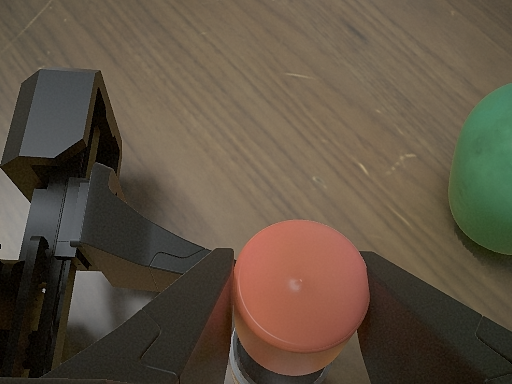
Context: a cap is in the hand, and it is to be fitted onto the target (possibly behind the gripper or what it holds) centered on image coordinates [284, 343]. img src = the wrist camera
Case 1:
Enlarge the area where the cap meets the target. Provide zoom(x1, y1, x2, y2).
zoom(160, 154, 390, 384)
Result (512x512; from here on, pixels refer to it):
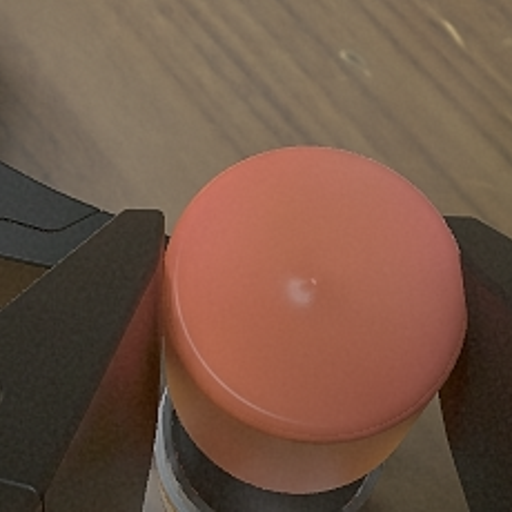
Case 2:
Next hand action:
Swing the cap's tail end 5.7 degrees toward the bottom of the picture, pivoting on its bottom. Shift the cap 2 mm left and 6 mm toward the bottom of the picture. Then slide it straight on.
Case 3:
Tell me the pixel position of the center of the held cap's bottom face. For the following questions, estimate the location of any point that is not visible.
(293, 358)
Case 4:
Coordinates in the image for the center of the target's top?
(276, 420)
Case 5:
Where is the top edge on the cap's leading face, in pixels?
(289, 237)
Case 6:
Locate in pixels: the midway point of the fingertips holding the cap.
(272, 261)
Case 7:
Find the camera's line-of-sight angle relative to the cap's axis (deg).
16.0
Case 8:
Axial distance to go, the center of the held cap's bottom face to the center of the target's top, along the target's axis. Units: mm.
Unclear when looking along the axis: probably 0 to 8 mm. A look from the side would settle it.
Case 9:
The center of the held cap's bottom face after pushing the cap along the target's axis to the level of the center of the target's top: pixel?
(289, 364)
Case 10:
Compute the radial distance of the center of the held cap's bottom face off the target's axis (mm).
6
